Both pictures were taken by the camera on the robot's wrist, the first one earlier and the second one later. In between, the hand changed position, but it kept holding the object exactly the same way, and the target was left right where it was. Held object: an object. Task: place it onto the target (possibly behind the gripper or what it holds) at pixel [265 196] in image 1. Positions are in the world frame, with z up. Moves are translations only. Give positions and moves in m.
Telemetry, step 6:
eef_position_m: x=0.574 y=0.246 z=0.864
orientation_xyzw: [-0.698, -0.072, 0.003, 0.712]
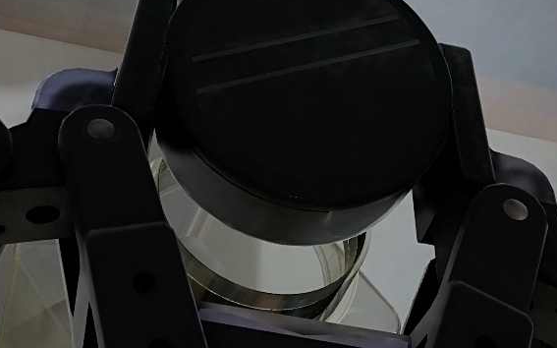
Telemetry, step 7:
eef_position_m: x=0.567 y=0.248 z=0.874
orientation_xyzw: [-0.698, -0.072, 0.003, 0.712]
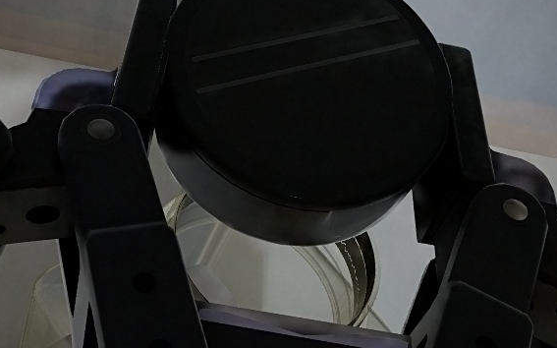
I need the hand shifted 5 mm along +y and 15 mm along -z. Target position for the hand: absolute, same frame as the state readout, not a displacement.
x=0.567 y=0.253 z=0.859

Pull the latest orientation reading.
[-0.698, -0.072, 0.003, 0.712]
